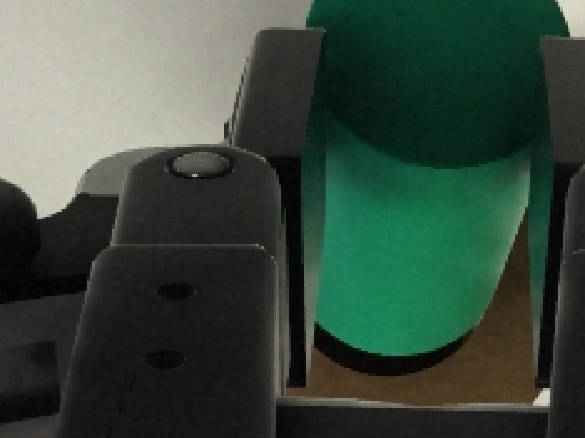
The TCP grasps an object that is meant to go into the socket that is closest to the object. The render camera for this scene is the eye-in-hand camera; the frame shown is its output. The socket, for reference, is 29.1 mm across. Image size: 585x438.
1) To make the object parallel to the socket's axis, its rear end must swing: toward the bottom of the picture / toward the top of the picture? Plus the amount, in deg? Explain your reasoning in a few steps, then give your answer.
Leading end at (395,257)
50 mm back along its center line: (432,83)
If it were straight, that would be at (425,178)
The difference has a component of 97.8 px toward the top of the picture
At about 9.05 px/mm, that's 97.8 / 9.05 = 10.8 mm
Its rear end leans asin(10.8 / 50) = 12° that way, so its leading end points toward the bottom of the picture
So: Down, 12 degrees

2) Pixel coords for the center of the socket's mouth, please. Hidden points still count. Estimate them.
(387,272)

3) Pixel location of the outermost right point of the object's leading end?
(500,261)

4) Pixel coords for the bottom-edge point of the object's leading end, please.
(395,357)

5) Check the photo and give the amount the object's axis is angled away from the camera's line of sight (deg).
23 degrees

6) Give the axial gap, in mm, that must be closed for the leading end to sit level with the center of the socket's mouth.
Hard to tell from nearly end-on: probably 6 to 33 mm. A side view would help.

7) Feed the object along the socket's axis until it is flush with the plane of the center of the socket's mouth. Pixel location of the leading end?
(390,269)

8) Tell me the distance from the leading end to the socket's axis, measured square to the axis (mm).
0.5 mm
